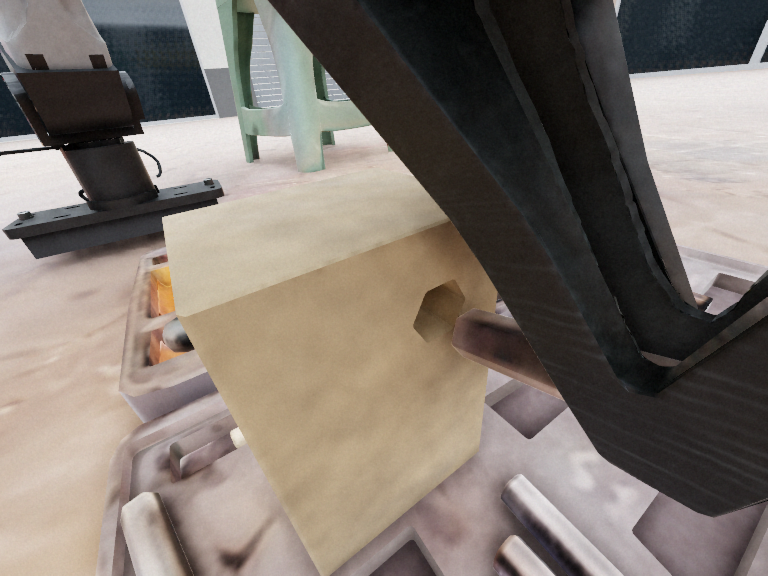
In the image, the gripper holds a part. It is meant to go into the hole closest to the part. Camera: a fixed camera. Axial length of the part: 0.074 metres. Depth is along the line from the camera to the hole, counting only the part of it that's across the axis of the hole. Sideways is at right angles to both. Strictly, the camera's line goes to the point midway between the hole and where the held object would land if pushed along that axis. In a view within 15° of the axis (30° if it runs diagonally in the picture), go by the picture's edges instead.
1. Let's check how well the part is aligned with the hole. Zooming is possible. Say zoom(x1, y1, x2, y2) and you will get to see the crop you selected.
zoom(360, 210, 570, 420)
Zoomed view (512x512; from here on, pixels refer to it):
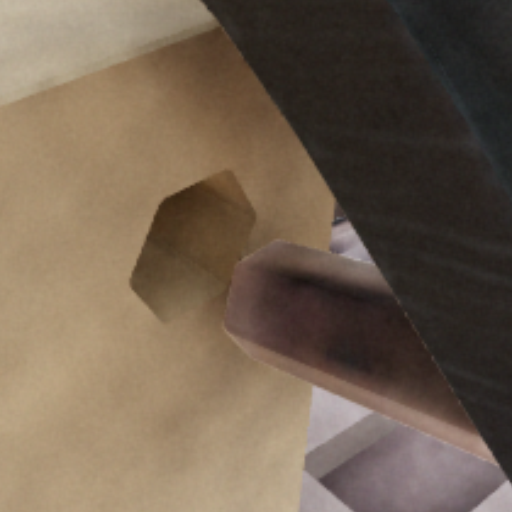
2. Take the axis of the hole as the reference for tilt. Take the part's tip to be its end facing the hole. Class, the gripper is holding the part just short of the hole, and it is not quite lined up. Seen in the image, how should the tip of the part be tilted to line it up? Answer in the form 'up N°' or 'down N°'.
up 12°
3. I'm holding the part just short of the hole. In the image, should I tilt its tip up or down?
Up
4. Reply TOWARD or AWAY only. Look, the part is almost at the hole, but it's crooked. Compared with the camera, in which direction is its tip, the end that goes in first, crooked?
AWAY
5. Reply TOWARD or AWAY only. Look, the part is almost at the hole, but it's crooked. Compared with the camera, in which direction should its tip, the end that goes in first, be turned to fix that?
TOWARD
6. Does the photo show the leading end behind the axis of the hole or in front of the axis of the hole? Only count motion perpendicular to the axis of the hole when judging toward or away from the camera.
behind
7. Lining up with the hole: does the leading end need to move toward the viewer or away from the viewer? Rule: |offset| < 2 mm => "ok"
toward
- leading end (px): (258, 296)
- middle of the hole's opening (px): (196, 248)
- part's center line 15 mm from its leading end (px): (408, 348)
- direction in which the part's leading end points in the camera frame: [-0.55, -0.15, 0.82]
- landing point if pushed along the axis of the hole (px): (231, 278)
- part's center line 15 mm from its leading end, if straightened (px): (401, 392)
